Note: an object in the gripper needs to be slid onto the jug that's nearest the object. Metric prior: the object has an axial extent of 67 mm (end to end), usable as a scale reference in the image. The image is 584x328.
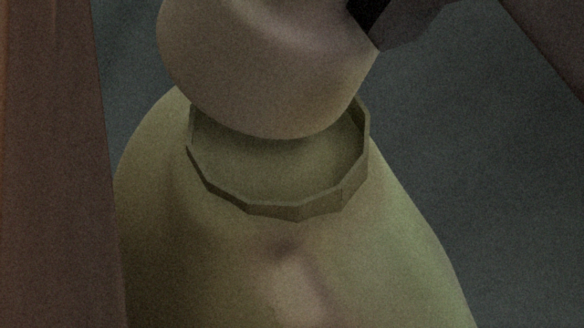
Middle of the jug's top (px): (278, 128)
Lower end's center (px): (254, 55)
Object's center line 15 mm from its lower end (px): (274, 22)
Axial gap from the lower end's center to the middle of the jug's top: 14.5 mm
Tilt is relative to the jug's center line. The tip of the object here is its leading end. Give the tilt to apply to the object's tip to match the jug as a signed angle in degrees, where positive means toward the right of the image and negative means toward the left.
+22°
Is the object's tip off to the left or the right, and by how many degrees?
The left, 22°
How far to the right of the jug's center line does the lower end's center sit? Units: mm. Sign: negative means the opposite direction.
-6.4
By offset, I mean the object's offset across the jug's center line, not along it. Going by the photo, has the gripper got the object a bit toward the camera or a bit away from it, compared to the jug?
A bit away from the camera, 14.3 mm.
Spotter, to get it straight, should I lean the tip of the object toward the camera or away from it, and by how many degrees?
Away from the camera, 3°
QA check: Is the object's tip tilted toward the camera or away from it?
The tip is tilted 3° toward the camera.
